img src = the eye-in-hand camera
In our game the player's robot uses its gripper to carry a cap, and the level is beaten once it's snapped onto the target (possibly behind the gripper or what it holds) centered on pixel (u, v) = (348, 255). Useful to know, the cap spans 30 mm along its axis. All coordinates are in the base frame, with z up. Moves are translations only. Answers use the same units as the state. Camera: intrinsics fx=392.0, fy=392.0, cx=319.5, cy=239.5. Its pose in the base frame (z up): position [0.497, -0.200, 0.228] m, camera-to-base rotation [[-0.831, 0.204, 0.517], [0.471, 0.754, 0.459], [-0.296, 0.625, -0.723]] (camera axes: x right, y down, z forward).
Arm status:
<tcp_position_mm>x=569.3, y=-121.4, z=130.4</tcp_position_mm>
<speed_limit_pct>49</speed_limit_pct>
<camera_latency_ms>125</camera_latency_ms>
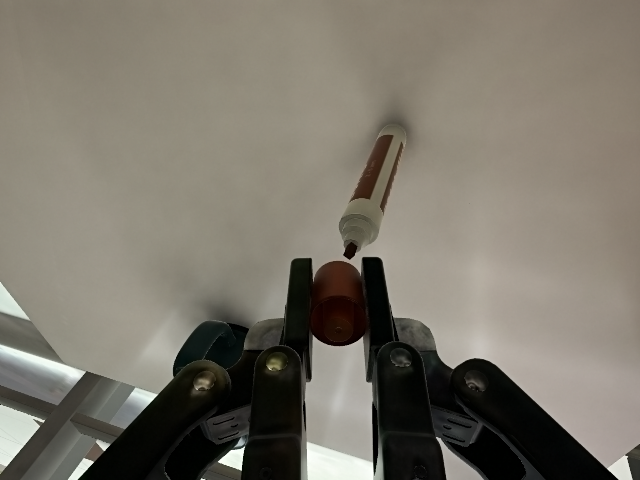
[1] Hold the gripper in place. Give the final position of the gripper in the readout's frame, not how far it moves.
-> x=569.3, y=-121.4, z=130.4

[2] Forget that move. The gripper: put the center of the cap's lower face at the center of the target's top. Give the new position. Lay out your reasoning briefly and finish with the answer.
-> Now at x=569.3, y=-121.4, z=130.4
Move by x=-0.4, y=0.2, z=-15.1
x: 569.3 - 0.4 = 568.9
y: -121.4 + 0.2 = -121.2
z: 130.4 - 15.1 = 115.3
Final answer: x=568.9, y=-121.2, z=115.3
